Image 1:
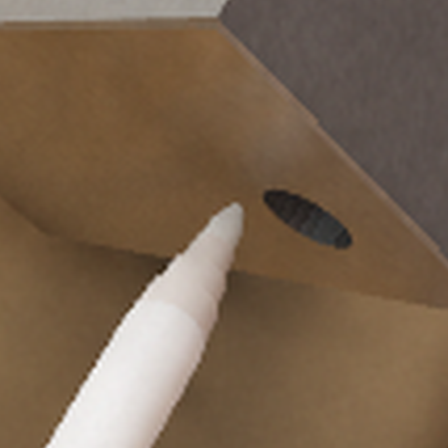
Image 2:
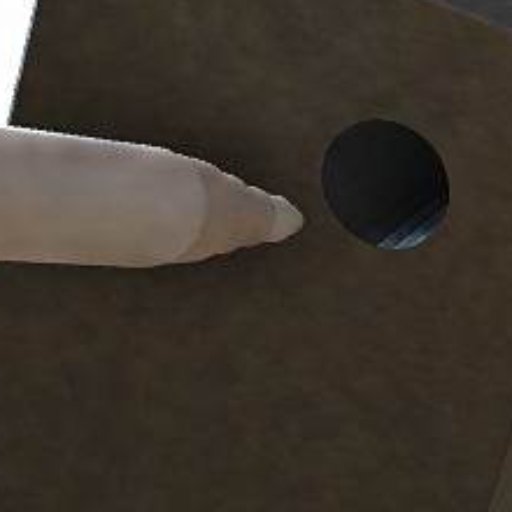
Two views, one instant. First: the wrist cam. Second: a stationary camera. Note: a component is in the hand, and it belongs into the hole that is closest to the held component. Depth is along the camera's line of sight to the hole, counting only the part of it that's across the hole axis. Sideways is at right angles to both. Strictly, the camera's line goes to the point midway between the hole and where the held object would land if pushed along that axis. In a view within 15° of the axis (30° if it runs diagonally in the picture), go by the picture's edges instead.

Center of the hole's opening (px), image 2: [385, 184]
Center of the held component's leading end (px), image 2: [296, 221]
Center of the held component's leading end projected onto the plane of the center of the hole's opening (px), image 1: [250, 187]
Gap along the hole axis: 3 mm
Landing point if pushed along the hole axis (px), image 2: [311, 210]
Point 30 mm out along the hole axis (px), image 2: [178, 336]
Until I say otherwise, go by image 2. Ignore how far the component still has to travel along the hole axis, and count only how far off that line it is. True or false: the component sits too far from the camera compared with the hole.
True
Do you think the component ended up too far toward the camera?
No
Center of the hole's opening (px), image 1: [307, 219]
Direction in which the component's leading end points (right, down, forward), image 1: [0.43, -0.71, 0.56]
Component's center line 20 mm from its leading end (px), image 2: [129, 204]
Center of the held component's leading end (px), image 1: [237, 208]
